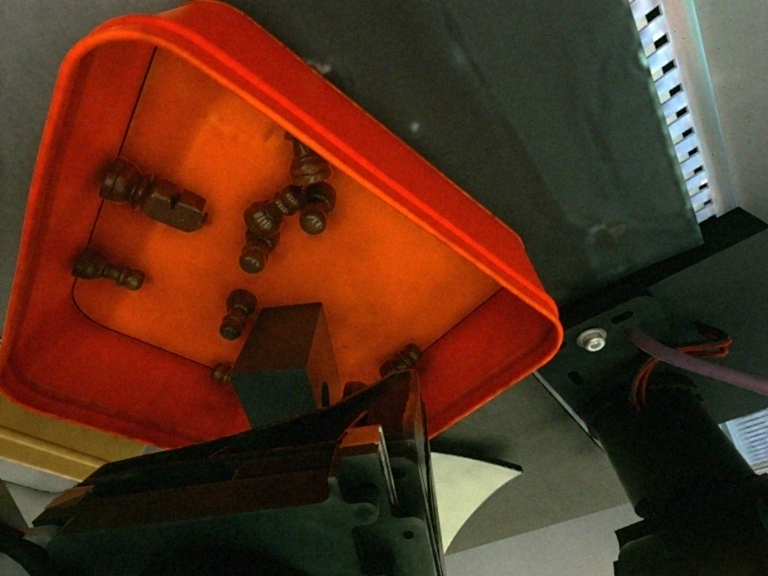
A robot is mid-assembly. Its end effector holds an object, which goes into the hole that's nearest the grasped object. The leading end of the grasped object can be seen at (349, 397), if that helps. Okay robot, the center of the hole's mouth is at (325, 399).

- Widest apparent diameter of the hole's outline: 37 px
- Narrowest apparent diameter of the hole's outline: 8 px
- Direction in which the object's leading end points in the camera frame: [-0.95, 0.12, 0.29]
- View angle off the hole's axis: 77°
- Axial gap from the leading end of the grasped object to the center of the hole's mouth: 0.012 m
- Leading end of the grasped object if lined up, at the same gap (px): (349, 396)
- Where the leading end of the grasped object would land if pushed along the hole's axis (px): (325, 400)
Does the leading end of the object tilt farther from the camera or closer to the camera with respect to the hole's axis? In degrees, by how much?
Farther, 14°
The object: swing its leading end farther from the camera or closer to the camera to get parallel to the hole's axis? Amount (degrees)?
Closer, 14°
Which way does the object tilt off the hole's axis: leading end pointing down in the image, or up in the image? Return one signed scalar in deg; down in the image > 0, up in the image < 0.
-3
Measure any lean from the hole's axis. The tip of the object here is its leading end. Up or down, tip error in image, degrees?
Up 3°
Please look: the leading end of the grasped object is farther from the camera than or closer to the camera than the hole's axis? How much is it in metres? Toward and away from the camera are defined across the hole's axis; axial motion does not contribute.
Can't tell exactly from this view: probably between 0.007 m closer and 0.004 m farther. I'd look again from closer, or from another side.
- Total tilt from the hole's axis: 14°
